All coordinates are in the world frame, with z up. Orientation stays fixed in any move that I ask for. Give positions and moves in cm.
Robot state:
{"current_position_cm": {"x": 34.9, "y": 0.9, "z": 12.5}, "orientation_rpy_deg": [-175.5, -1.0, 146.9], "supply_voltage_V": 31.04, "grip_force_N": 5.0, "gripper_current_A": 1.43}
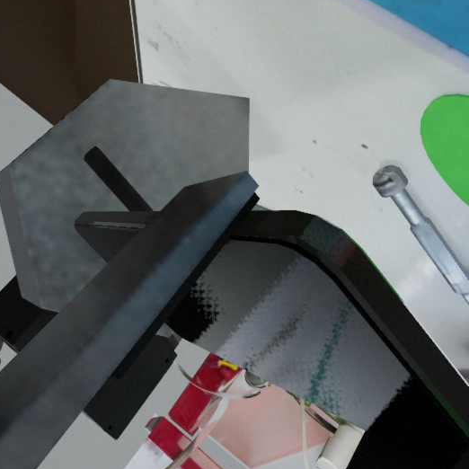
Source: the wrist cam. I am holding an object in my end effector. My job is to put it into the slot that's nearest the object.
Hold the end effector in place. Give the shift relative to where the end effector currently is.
{"x": 0.0, "y": 0.0, "z": 0.0}
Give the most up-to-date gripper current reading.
1.43 A
